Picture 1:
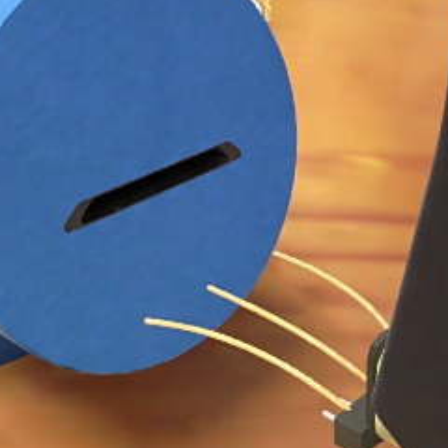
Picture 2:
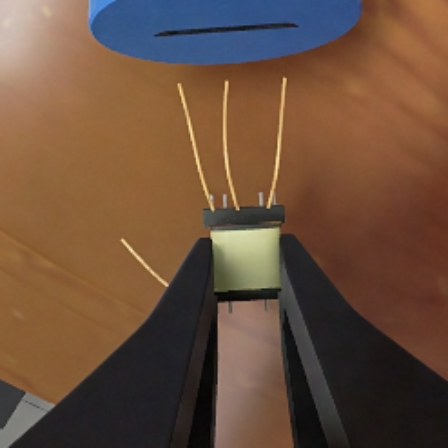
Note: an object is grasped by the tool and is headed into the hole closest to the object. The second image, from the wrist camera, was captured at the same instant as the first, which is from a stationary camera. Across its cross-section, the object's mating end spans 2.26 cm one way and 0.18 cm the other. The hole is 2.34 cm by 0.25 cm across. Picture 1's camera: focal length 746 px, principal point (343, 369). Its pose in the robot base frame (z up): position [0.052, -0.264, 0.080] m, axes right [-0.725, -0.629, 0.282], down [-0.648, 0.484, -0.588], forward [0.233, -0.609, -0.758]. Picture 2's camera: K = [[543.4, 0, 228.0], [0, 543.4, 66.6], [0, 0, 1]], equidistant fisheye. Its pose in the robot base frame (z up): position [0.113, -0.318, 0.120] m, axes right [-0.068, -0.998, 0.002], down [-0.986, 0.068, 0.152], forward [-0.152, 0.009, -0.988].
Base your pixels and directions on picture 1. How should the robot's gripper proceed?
Move the object 0.009 m toward the top of the picture and 0.008 m nearer to the camera. Then slide it straight in.
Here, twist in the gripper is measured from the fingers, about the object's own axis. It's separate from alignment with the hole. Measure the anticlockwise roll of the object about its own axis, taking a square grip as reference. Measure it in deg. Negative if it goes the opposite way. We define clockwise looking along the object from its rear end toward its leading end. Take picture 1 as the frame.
-1
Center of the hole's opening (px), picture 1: (159, 181)
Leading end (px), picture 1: (214, 283)
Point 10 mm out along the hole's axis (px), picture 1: (215, 201)
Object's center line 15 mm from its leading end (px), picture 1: (301, 324)
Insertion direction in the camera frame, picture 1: [-0.78, -0.36, 0.51]
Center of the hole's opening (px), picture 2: (226, 29)
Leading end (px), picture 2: (232, 80)
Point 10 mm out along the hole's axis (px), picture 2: (229, 80)
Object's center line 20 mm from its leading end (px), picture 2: (237, 177)
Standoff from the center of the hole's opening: 0.007 m
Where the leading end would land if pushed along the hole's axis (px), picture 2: (229, 47)
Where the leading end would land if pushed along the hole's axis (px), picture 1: (177, 267)
